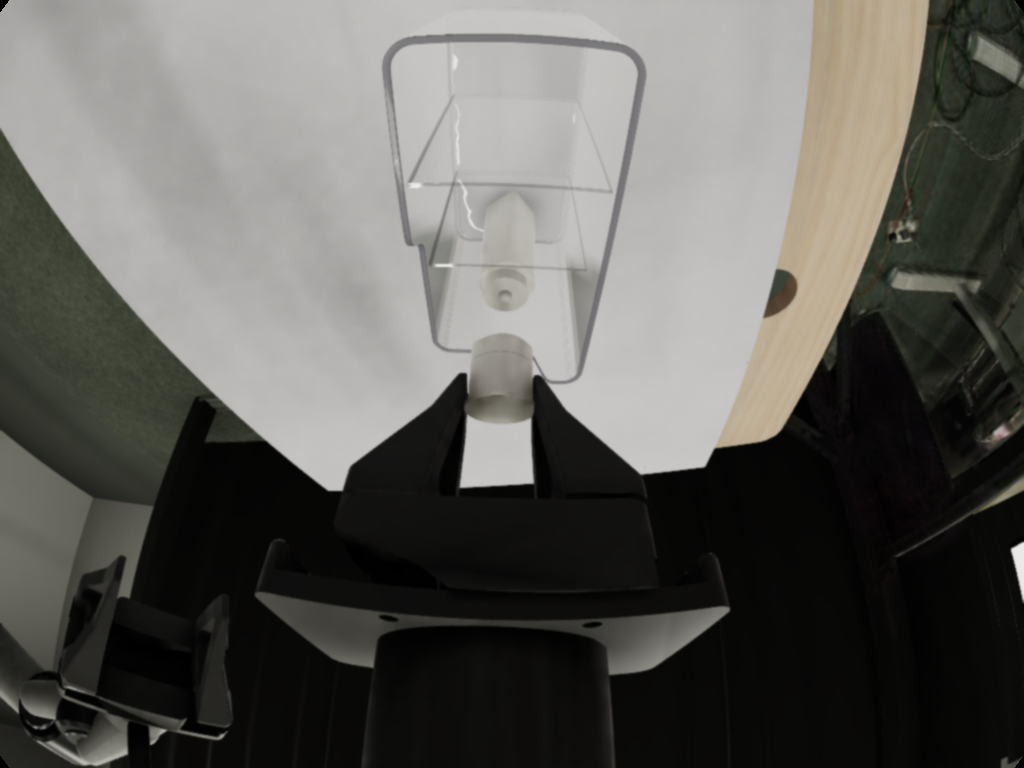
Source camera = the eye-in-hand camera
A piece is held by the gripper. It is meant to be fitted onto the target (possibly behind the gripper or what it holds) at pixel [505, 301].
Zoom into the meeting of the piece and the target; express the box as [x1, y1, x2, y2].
[440, 270, 590, 420]
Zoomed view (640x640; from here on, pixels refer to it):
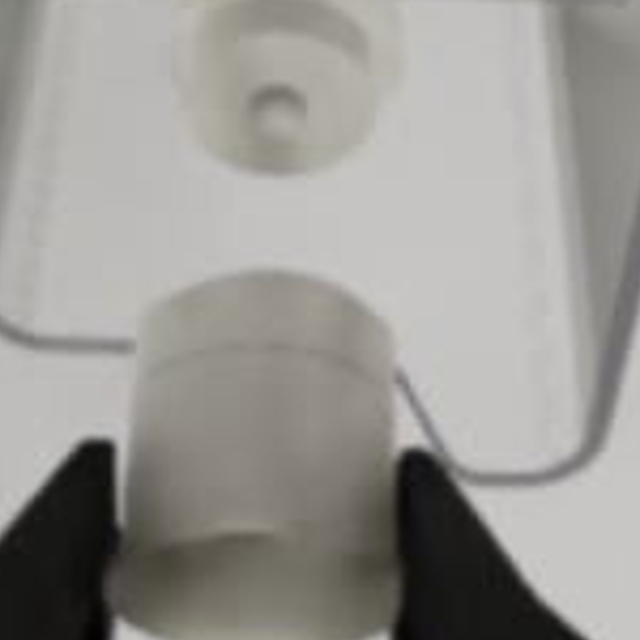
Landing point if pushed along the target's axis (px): [272, 196]
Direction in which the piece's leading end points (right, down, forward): [0.02, -0.89, 0.45]
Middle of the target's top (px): [277, 133]
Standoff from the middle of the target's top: 19.2 mm
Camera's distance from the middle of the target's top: 18.0 cm

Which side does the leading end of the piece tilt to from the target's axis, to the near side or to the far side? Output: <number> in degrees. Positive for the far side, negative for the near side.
-10

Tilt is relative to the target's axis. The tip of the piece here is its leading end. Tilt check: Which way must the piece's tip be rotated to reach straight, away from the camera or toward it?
The tip must be rotated 10° away from the camera.
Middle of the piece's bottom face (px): [265, 341]

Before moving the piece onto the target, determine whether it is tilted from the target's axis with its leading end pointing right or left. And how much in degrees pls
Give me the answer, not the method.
0°
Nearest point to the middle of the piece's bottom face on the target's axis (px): [271, 279]
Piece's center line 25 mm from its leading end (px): [256, 588]

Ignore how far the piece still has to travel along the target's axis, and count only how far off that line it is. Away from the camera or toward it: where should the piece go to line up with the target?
Toward it

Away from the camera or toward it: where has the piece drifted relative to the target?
Away from it
